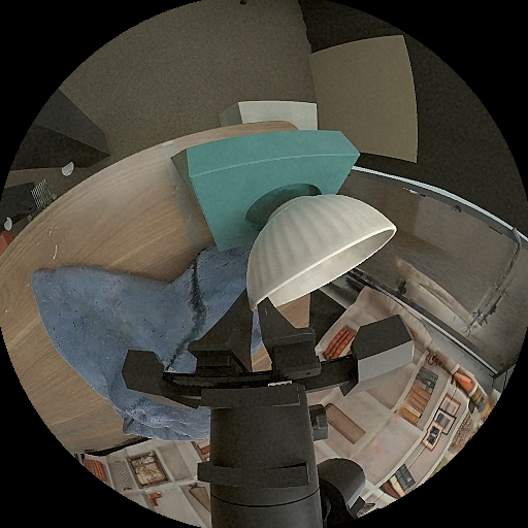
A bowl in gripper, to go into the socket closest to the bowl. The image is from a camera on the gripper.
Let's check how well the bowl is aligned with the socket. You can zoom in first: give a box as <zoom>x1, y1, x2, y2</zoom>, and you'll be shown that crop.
<zoom>200, 130, 350, 280</zoom>
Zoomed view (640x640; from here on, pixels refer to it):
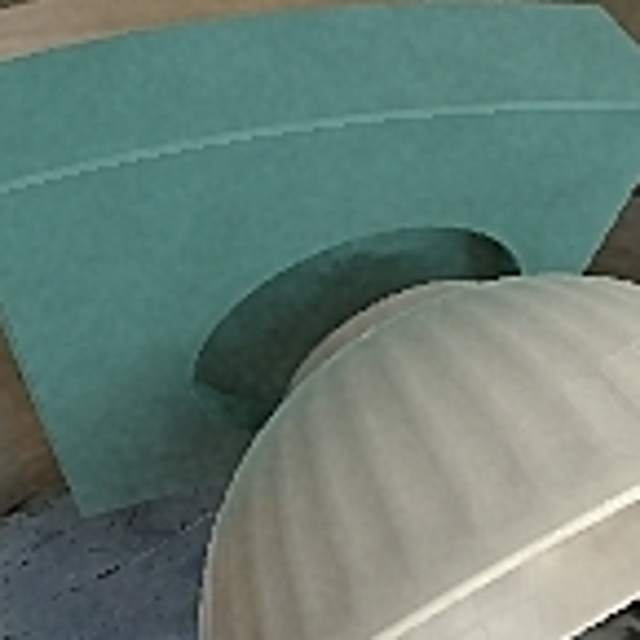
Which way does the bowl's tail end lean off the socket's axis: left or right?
right
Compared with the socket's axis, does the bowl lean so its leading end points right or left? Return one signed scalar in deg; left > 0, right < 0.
7.1
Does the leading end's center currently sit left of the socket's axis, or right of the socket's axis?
right
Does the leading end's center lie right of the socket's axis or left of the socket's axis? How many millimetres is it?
4.9 mm right
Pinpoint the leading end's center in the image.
[396, 367]
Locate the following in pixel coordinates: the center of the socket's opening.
[362, 344]
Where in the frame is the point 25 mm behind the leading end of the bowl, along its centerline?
[451, 457]
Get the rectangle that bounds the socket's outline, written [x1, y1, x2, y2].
[191, 226, 521, 433]
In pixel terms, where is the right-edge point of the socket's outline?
[522, 279]
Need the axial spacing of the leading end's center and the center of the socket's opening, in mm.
8.2
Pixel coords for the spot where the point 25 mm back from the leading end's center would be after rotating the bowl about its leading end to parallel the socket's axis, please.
[439, 464]
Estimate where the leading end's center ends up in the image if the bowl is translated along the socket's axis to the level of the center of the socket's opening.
[383, 338]
